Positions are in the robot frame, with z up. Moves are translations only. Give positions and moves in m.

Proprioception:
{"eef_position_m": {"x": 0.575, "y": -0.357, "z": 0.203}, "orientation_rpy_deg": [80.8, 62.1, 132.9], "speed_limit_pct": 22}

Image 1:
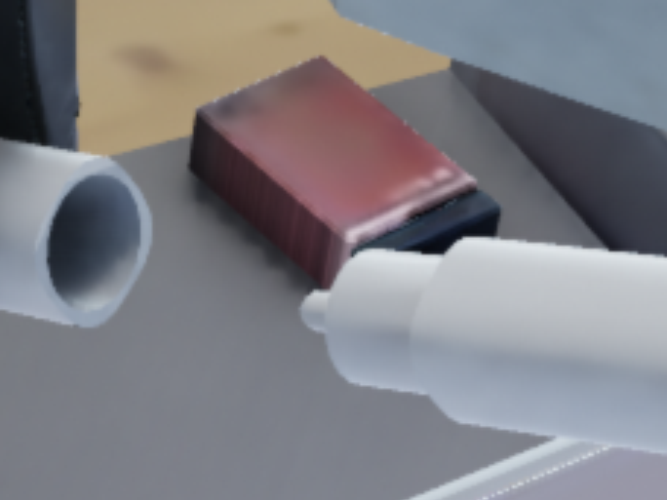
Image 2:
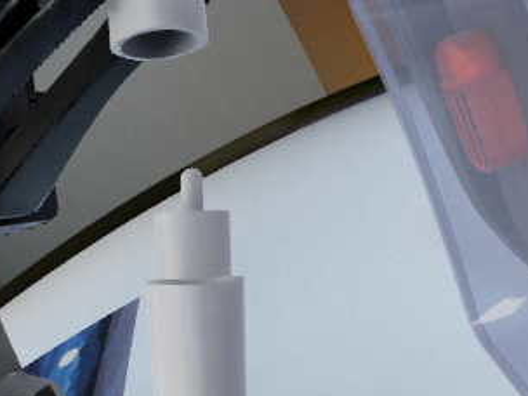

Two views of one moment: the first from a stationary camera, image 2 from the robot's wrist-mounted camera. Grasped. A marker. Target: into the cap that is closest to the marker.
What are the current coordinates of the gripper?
{"x": 0.575, "y": -0.357, "z": 0.203}
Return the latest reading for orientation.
[80.8, 62.1, 132.9]
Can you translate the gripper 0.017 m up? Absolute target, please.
{"x": 0.575, "y": -0.357, "z": 0.220}
